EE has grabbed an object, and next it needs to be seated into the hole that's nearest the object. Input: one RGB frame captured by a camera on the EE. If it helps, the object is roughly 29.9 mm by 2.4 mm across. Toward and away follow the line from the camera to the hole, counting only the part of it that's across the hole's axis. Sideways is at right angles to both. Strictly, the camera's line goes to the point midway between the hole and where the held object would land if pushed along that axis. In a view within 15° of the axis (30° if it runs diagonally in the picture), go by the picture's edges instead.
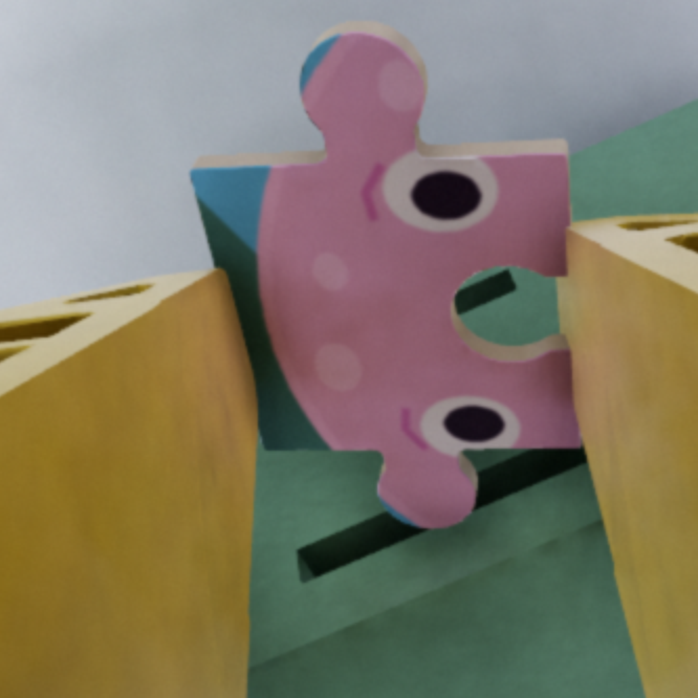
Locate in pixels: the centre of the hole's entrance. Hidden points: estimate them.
[442, 505]
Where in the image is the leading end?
[433, 521]
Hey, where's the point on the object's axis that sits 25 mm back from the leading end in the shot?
[400, 314]
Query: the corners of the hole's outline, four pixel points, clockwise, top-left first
[296, 549], [581, 427], [595, 458], [300, 584]
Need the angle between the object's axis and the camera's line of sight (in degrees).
45
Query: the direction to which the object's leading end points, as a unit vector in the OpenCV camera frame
[0.10, 0.79, 0.60]
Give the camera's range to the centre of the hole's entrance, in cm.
12.2 cm
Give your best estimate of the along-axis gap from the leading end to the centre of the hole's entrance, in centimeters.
0.25
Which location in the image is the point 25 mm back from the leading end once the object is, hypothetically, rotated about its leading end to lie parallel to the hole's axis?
[327, 335]
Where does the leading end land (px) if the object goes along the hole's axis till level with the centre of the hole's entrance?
[442, 537]
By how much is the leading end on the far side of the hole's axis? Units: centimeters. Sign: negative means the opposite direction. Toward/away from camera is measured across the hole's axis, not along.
-0.41
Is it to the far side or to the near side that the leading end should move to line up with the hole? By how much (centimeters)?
0.41 cm to the far side
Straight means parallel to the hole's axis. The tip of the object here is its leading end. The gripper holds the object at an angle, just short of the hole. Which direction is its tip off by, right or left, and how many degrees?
Left, 14 degrees
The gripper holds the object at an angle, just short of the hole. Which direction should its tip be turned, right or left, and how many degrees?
Right, 14 degrees
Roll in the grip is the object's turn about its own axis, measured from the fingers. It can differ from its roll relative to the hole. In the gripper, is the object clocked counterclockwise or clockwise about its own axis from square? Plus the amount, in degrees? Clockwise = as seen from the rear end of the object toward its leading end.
10° clockwise
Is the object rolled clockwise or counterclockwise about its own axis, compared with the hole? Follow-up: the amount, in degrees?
17° clockwise
